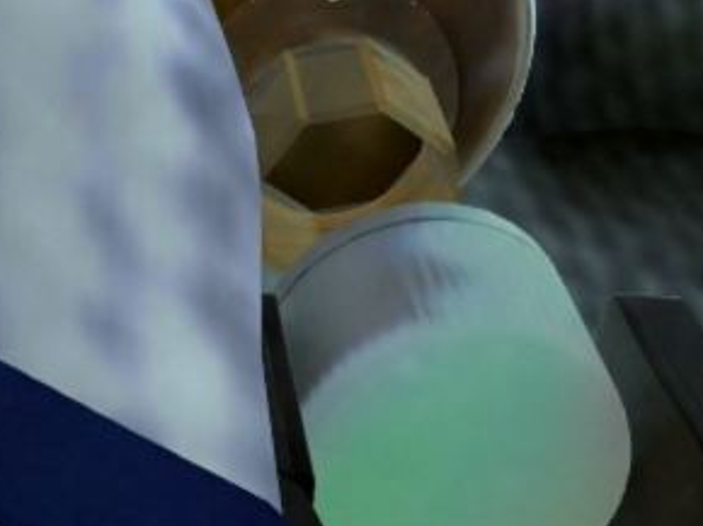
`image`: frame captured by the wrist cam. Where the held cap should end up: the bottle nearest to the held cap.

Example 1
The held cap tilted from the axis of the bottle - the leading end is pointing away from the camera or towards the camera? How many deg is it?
4° towards
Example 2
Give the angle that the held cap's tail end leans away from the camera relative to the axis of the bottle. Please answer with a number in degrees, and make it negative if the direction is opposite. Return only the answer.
+4
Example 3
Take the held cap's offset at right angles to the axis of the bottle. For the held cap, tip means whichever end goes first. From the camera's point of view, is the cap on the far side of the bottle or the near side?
The near side
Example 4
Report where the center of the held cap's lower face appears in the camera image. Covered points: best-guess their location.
(410, 342)
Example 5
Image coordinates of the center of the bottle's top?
(354, 203)
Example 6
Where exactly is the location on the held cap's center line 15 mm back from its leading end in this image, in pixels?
(432, 430)
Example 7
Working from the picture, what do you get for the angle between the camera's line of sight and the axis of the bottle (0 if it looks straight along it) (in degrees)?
25
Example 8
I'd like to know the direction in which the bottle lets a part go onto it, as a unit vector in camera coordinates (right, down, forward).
[0.01, -0.53, 0.85]
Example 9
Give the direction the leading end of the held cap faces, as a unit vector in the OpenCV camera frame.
[0.00, -0.58, 0.82]
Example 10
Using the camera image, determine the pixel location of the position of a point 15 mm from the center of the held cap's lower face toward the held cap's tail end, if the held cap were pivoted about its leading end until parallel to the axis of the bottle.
(431, 422)
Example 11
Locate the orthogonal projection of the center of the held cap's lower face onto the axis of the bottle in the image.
(395, 366)
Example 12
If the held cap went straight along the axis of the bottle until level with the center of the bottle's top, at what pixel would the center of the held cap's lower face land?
(366, 182)
